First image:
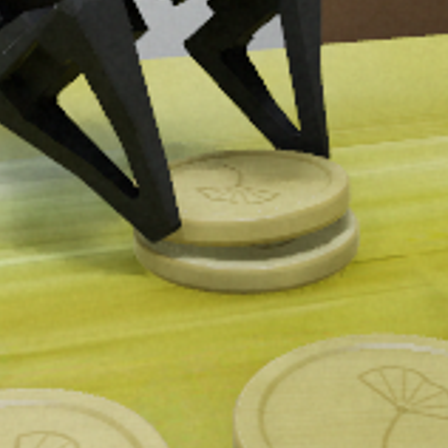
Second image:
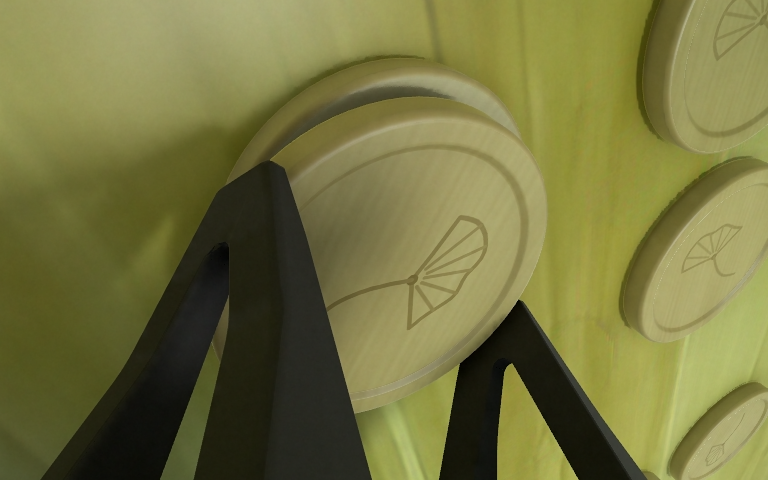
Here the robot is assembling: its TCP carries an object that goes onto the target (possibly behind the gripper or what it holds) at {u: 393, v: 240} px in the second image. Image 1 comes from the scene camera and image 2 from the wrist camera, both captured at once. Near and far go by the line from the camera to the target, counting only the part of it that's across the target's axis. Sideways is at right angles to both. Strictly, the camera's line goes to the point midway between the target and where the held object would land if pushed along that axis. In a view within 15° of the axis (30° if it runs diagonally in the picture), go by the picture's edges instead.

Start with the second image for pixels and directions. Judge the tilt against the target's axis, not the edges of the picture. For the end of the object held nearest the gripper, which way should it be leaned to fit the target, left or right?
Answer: right
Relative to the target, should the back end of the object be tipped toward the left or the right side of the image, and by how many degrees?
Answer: Toward the right side, 3 degrees
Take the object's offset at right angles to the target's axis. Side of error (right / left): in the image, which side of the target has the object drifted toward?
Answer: Left
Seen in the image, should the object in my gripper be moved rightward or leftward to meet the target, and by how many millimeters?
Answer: Rightward, 6 mm
